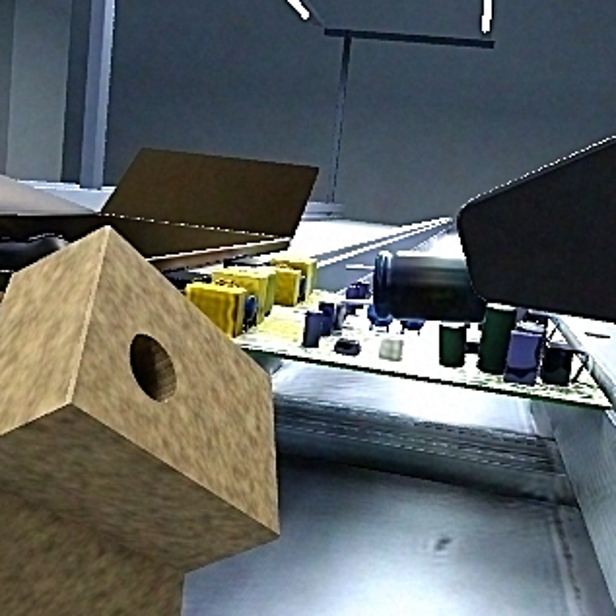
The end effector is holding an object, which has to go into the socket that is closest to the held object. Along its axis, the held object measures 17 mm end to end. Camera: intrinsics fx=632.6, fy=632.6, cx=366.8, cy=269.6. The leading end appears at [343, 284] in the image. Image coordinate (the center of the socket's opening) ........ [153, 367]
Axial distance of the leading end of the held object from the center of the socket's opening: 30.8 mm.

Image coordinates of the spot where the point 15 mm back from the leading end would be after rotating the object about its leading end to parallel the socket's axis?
[454, 233]
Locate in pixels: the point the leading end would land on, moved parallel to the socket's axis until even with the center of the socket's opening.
[139, 377]
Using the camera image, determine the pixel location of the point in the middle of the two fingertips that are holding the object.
[465, 260]
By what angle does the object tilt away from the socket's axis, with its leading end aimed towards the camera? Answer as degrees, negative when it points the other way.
+3
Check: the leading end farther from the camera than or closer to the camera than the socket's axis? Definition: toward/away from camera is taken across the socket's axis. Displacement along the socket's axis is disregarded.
Closer
